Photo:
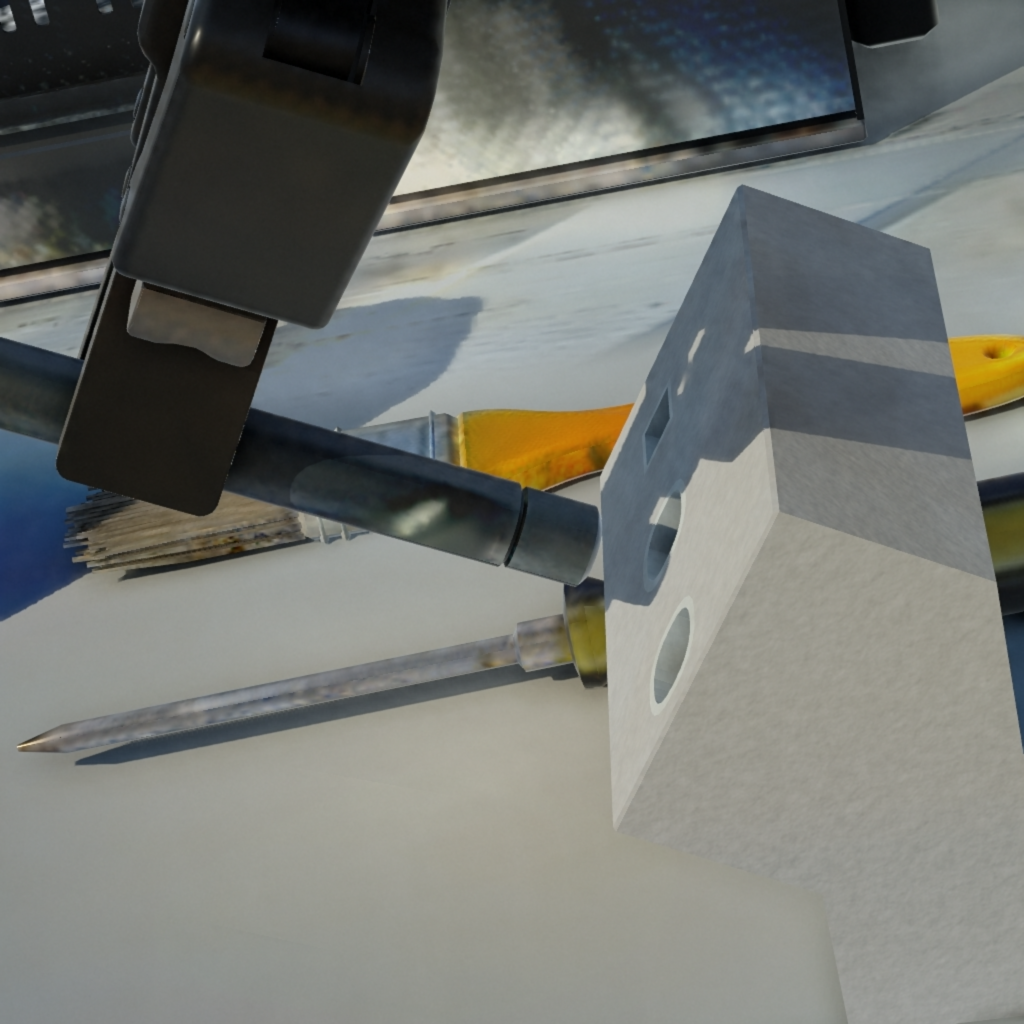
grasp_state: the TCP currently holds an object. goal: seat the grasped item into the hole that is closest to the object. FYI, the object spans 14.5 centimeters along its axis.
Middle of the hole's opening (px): (664, 535)
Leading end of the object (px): (592, 548)
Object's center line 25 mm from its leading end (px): (419, 500)
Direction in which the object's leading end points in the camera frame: [0.95, 0.26, 0.17]
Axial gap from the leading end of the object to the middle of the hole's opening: 11.1 mm
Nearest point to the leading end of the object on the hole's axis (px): (590, 511)

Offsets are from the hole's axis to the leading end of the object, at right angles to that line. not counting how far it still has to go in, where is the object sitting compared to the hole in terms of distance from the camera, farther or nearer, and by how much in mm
nearer, 8.3 mm

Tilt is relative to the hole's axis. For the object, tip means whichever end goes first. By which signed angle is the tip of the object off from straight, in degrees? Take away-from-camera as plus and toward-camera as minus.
-2°

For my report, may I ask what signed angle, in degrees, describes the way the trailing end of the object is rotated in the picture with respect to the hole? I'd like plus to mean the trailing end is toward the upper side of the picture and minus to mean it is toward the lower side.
-2°

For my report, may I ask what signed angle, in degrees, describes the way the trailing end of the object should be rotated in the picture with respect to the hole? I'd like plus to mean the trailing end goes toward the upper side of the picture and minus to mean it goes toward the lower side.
+2°
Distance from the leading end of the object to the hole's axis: 9.5 mm
